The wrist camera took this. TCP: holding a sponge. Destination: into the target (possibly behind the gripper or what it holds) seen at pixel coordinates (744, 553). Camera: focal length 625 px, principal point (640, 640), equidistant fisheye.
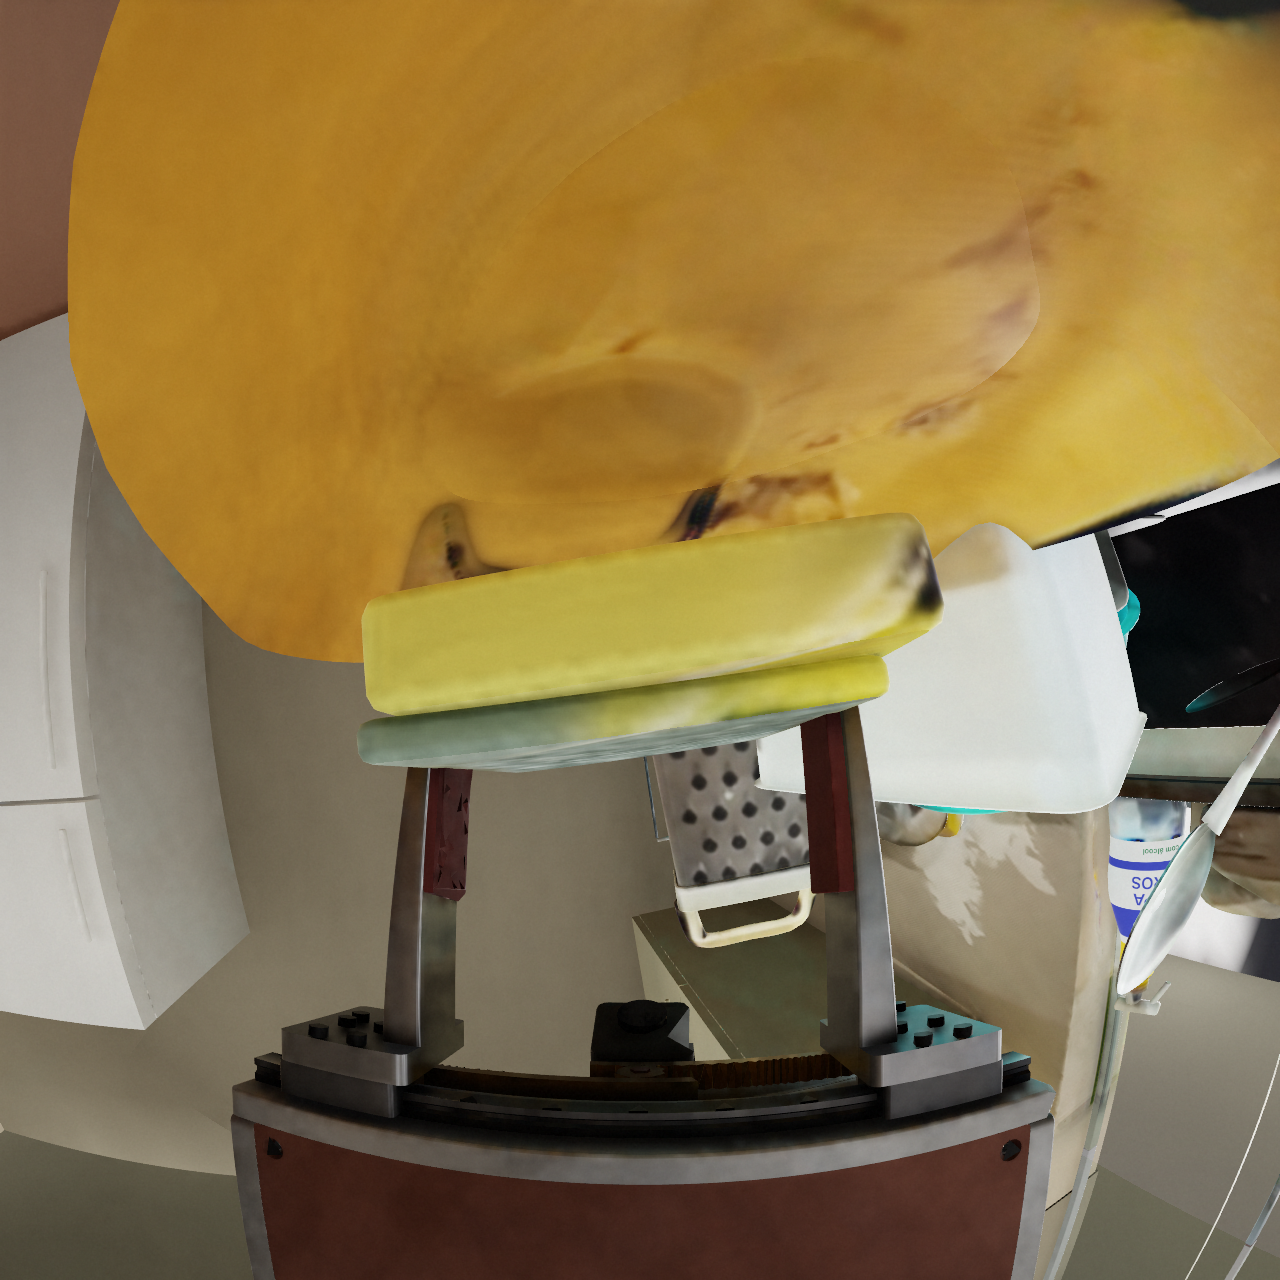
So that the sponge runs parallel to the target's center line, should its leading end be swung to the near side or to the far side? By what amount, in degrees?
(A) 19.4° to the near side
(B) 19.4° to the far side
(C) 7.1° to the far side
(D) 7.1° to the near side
D
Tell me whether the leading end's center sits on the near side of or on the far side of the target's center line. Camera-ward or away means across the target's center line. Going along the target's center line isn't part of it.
far side
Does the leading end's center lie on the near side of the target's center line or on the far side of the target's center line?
far side
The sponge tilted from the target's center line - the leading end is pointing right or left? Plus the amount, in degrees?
left, 1.3°
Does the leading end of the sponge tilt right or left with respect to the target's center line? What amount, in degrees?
left, 1.3°
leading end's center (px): (643, 637)
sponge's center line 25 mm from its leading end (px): (661, 749)
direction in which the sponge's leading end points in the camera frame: [-0.15, -0.97, 0.20]
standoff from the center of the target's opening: 13 mm
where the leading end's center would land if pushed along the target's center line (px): (634, 580)
